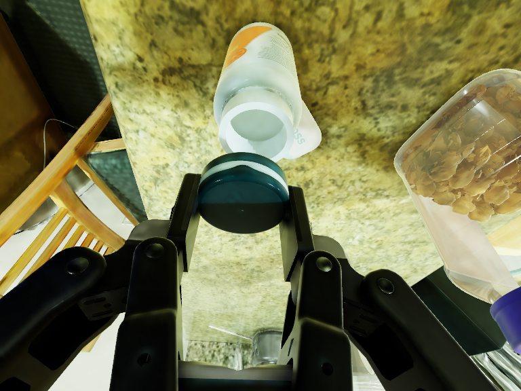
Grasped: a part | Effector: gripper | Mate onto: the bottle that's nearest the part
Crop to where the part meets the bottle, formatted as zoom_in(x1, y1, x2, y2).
zoom_in(180, 30, 360, 210)
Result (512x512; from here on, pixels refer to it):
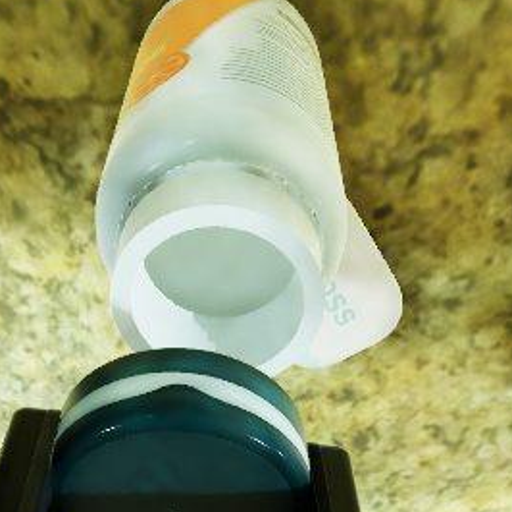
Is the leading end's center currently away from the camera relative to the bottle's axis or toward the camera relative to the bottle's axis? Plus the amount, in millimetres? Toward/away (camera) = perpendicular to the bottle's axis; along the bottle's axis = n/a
Away, 9.5 mm
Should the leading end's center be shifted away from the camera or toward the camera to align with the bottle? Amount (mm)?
Toward, 9.5 mm
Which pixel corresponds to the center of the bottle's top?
(217, 307)
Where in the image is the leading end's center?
(182, 443)
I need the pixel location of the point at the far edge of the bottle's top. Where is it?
(209, 388)
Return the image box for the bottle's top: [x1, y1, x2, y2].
[111, 206, 324, 387]
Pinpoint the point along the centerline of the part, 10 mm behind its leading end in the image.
(179, 490)
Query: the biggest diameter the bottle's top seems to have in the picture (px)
215 px
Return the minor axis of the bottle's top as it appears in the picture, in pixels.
180 px
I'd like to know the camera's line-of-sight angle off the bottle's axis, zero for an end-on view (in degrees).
35 deg
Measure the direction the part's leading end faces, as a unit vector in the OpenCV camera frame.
[0.01, -0.75, 0.66]
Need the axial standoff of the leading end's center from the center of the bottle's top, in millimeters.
25.1 mm
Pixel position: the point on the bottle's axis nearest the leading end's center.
(210, 403)
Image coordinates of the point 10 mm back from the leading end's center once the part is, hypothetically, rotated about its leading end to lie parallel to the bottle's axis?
(178, 490)
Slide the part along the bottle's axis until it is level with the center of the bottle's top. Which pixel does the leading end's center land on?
(192, 347)
